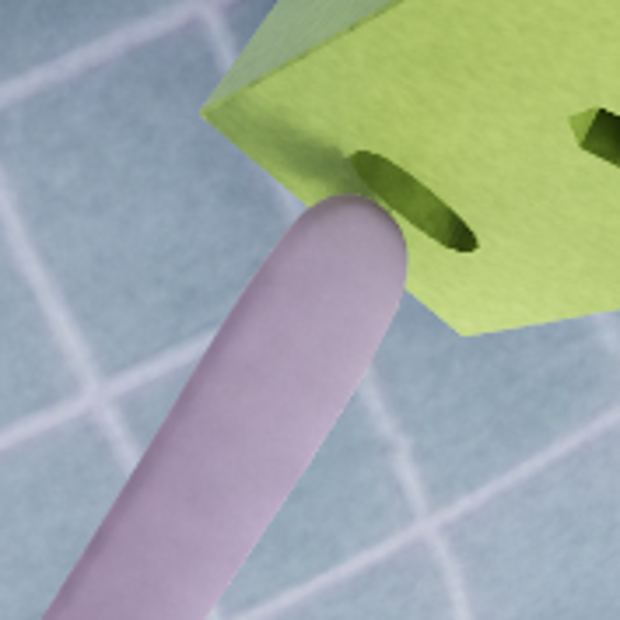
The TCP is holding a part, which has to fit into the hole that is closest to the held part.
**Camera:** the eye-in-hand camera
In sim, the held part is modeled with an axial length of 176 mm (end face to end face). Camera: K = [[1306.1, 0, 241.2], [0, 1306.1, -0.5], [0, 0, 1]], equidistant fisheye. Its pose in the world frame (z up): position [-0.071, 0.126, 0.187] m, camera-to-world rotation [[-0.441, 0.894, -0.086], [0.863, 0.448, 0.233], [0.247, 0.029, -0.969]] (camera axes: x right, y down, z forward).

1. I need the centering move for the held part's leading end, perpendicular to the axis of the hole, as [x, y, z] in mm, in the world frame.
[0.1, 2.8, 1.4]
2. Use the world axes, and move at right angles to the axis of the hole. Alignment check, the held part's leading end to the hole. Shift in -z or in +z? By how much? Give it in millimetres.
+z, 1 mm
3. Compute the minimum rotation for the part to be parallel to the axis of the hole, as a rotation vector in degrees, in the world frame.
[0, -1, 1]
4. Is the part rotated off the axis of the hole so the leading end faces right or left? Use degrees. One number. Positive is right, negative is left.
1
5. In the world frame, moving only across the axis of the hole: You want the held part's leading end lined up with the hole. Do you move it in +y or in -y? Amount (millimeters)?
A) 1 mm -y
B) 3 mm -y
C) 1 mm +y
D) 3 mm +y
D
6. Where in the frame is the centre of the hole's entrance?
[414, 202]
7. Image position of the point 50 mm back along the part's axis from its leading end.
[135, 586]
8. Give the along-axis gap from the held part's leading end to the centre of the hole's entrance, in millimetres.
3 mm
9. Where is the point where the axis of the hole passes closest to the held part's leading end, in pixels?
[404, 220]
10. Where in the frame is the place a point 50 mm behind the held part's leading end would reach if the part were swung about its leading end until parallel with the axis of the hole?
[141, 590]
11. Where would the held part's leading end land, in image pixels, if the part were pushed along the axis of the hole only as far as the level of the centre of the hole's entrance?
[390, 189]
